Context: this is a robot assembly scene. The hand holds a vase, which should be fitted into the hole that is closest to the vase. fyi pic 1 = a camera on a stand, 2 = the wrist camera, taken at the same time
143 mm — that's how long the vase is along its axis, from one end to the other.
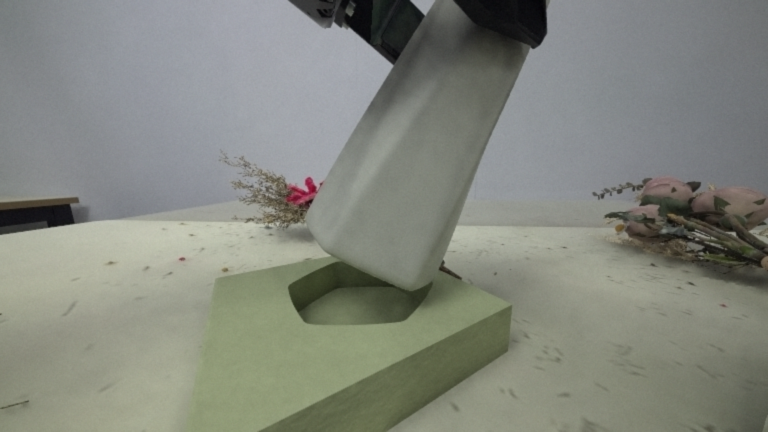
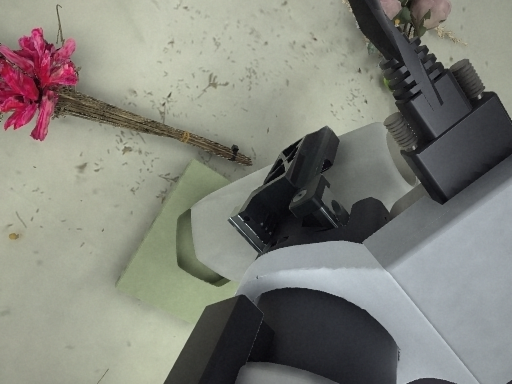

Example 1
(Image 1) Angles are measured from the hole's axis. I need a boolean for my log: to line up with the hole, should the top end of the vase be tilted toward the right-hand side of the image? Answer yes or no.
no
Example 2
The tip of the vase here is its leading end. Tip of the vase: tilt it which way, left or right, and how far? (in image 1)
26.9° to the right
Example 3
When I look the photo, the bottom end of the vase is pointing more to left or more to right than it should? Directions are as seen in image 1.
left
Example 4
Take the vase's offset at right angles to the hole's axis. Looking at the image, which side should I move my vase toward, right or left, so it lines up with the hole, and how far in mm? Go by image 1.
Left, 5 mm
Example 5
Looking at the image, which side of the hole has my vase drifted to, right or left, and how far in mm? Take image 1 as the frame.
Right, 5 mm
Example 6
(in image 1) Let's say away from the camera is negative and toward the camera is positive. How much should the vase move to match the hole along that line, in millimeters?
+2 mm
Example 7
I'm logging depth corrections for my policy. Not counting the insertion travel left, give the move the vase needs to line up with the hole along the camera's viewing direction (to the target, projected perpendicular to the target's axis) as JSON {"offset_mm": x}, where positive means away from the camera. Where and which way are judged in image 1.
{"offset_mm": -2}
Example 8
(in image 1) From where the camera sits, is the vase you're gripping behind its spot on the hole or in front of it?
Behind
